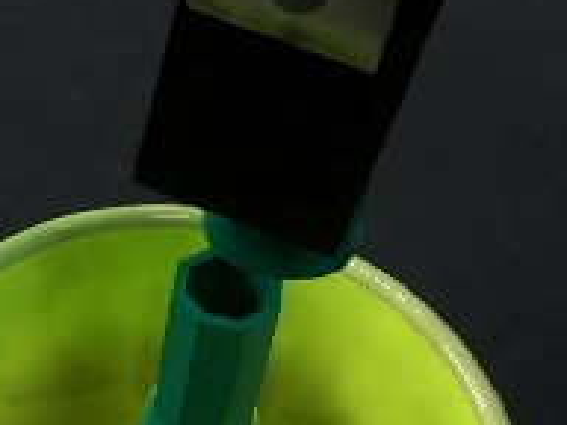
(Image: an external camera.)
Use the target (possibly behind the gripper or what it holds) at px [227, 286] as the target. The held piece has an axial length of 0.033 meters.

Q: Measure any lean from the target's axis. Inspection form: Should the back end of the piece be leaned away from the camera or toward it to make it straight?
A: The back end should be leaned 3° toward the camera.
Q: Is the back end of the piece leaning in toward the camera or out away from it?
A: away
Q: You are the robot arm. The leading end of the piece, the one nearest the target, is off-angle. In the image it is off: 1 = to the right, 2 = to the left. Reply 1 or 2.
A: 1
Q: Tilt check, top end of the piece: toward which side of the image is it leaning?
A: Left
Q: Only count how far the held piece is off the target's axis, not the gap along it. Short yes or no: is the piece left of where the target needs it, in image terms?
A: No
